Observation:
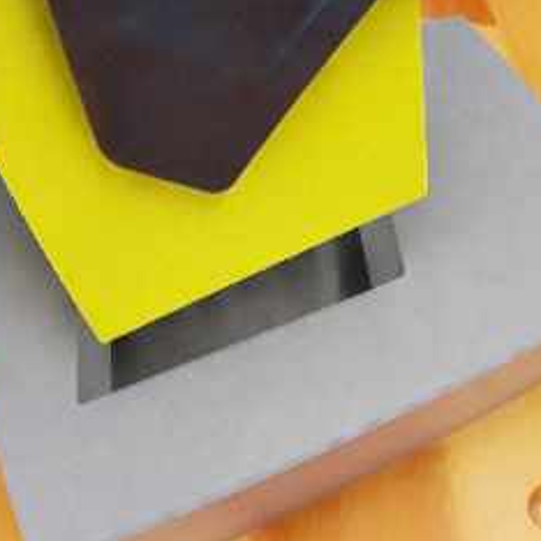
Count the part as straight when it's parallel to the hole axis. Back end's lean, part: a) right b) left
b

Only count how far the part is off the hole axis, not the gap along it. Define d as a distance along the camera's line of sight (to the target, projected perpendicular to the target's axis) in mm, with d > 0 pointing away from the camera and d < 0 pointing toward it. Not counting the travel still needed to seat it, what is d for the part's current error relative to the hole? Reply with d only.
1

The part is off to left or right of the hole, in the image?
Right

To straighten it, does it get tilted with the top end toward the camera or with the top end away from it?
Top toward

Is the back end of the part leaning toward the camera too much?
No

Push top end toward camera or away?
toward
